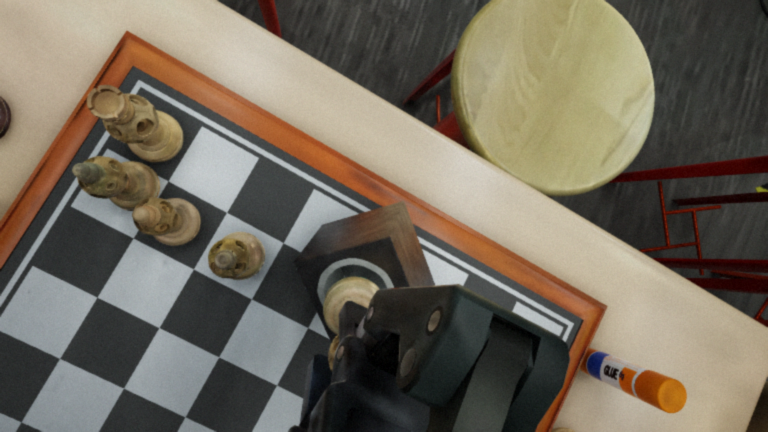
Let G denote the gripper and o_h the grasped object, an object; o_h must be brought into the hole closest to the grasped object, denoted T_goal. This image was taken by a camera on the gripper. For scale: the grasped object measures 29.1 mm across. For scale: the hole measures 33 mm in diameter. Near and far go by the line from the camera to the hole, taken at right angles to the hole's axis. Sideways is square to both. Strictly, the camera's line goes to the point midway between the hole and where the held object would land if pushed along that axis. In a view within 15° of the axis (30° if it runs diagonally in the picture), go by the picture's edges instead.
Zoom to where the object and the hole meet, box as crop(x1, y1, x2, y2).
crop(270, 220, 410, 360)
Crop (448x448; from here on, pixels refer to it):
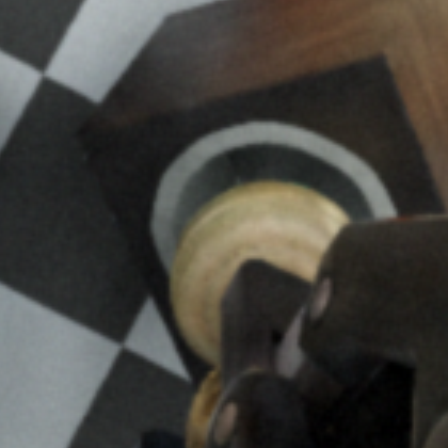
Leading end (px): [269, 264]
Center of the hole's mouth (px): [275, 237]
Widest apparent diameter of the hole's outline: 212 px
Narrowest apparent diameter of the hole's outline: 176 px
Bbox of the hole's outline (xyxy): [173, 142, 380, 326]
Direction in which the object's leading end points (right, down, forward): [-0.08, -0.28, 0.96]
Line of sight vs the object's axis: 27°
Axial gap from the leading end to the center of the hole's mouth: 5 mm
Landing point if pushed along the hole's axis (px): [277, 245]
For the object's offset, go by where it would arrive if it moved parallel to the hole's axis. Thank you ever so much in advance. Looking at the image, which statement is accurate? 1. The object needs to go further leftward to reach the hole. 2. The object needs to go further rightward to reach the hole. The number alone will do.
1
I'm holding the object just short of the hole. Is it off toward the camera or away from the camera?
It's off away from the camera.
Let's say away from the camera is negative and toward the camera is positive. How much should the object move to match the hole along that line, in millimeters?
+1 mm
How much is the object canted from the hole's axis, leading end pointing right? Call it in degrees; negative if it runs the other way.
-11
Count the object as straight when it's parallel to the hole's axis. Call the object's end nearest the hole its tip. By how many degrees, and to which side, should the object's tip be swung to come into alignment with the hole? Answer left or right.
11 degrees, right
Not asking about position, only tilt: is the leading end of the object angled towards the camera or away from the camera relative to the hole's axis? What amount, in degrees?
Away, 11°
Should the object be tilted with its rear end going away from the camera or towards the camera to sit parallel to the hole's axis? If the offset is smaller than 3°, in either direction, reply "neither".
Away
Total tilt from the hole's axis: 16°
